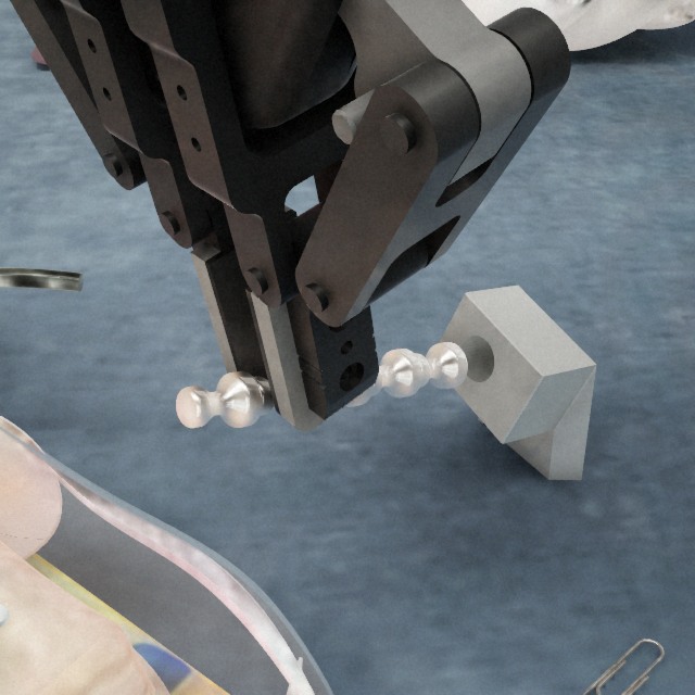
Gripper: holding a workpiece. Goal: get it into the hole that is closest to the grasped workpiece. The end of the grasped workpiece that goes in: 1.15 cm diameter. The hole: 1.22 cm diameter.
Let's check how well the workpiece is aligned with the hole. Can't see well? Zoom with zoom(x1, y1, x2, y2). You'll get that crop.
zoom(360, 260, 560, 460)
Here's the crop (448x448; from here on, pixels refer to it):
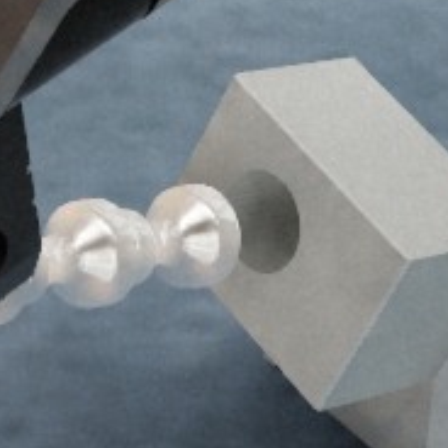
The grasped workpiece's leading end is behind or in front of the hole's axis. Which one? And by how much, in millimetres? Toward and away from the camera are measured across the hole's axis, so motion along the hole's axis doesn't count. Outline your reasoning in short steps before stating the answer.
Leading end at (205, 234), hole at (261, 221)
Gap along the axis ≈ 12.6 mm
Pushed straight in, it lands at (283, 219)
Its miss has a component of 22.2 px toward the viewer
Scale that way ≈ 6.2 px/mm
Offset = 22.2 / 6.2 = 3.6 mm
So: 3.6 mm in front
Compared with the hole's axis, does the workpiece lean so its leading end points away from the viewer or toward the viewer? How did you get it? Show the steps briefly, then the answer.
If it were straight, the workpiece would be seen about 46° from end-on
It's seen about 42° from end-on
Its back end leans 46 - 42 = 4° toward the viewer, so its leading end points away from the viewer
So: away
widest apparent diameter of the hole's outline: 105 px
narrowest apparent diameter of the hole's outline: 75 px
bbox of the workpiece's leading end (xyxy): [167, 183, 244, 285]
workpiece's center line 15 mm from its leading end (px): (111, 249)
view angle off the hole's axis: 45°
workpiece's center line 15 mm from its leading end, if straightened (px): (105, 253)
